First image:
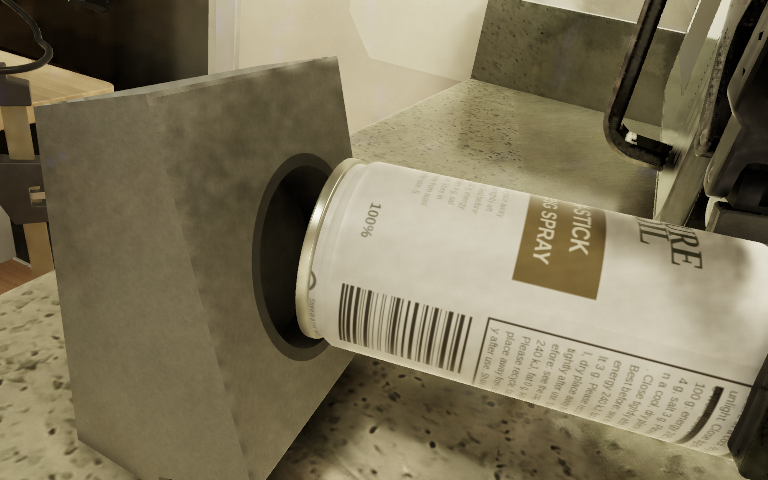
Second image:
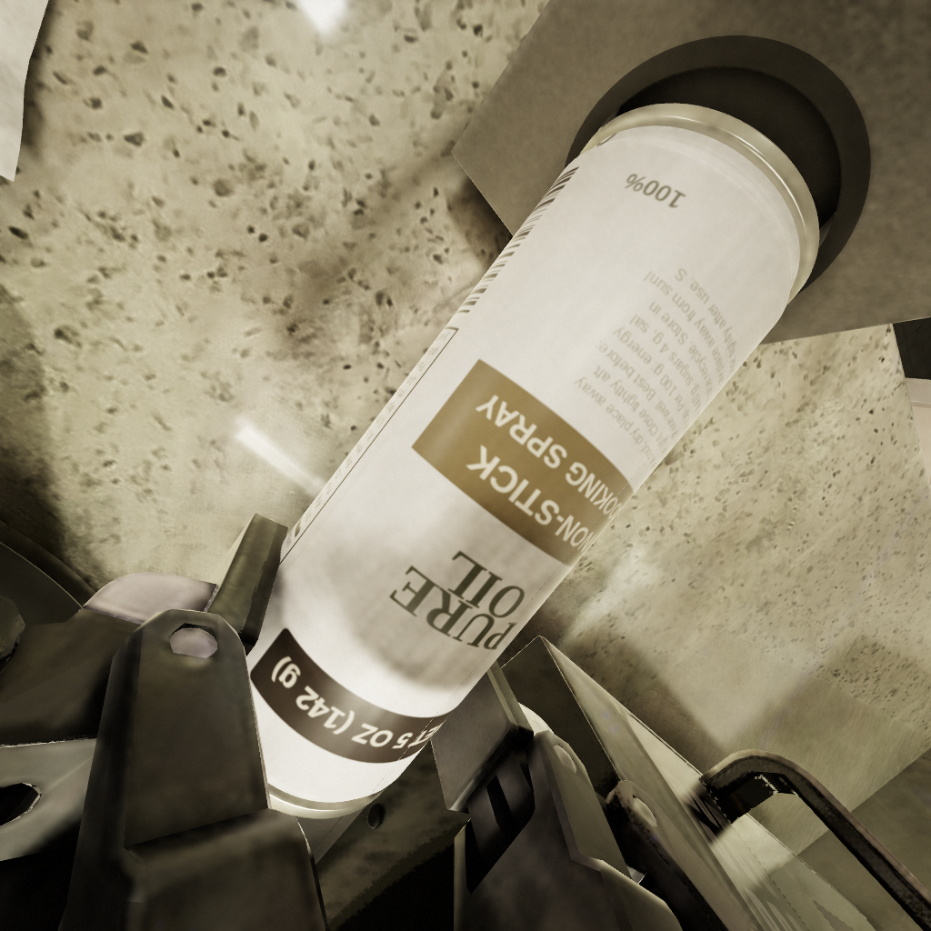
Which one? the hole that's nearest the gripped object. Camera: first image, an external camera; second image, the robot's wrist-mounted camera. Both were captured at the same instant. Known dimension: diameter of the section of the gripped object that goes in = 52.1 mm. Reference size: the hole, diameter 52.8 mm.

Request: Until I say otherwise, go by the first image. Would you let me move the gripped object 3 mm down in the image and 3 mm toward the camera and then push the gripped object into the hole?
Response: No. That move goes the wrong way. Tilt the gripped object's rear end 13 deg up in the image and 10 deg toward the camera, pivoting on its leading end. Shift the gripped object 3 mm down in the image and 3 mm away from the camera. Then slide it straight in.
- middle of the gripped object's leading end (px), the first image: (333, 247)
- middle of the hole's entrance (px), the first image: (311, 256)
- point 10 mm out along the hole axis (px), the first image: (342, 257)
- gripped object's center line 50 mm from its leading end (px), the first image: (510, 291)
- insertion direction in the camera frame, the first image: [-0.93, 0.00, 0.37]
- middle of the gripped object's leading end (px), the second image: (675, 236)
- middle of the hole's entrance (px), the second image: (679, 224)
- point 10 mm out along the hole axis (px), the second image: (659, 254)
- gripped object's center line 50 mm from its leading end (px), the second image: (525, 424)
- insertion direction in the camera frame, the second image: [0.56, -0.80, 0.21]
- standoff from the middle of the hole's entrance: 8 mm
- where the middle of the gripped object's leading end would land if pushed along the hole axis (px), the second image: (692, 209)
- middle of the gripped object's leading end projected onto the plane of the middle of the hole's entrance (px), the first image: (307, 247)
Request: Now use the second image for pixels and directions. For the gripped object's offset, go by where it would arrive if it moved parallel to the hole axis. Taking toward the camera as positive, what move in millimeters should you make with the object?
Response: -4 mm
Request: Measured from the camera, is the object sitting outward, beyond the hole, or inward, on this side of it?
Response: Inward
